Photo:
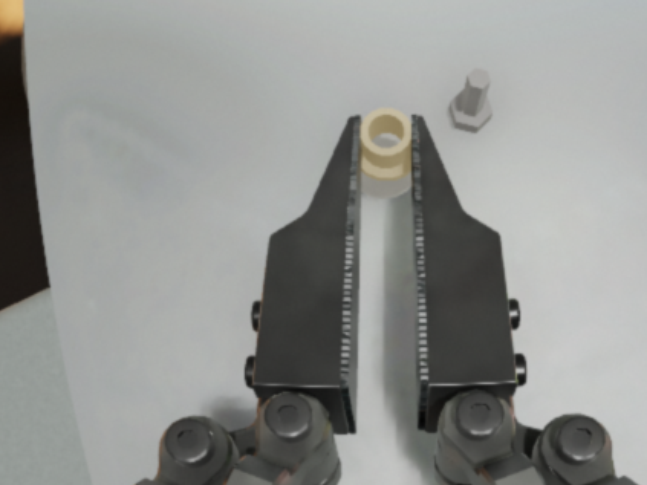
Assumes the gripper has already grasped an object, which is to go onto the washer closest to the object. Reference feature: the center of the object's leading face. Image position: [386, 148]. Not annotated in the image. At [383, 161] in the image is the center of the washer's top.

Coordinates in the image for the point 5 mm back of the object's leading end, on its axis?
[386, 139]

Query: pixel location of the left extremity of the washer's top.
[347, 161]

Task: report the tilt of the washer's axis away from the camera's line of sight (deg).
19.2 degrees

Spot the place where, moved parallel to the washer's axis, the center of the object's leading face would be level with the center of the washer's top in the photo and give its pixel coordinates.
[386, 171]

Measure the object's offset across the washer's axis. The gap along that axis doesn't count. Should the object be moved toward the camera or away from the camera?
away from the camera

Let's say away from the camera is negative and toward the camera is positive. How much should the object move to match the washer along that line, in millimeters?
-2.2 mm

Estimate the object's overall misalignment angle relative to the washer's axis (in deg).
1.7 degrees
